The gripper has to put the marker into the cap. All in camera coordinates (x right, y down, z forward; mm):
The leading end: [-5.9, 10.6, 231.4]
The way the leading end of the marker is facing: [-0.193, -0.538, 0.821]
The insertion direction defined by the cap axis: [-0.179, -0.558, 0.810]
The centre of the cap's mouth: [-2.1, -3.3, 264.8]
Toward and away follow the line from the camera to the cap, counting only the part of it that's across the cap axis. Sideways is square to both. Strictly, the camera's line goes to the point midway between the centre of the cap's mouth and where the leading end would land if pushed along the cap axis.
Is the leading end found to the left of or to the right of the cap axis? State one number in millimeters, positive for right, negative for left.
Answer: -8.2
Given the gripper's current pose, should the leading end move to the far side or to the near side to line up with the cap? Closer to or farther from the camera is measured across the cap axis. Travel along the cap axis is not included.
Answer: Far side
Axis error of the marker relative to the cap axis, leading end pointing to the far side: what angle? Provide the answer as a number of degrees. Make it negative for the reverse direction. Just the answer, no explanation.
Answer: 1
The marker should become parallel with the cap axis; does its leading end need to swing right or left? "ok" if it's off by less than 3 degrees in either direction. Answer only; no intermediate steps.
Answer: ok
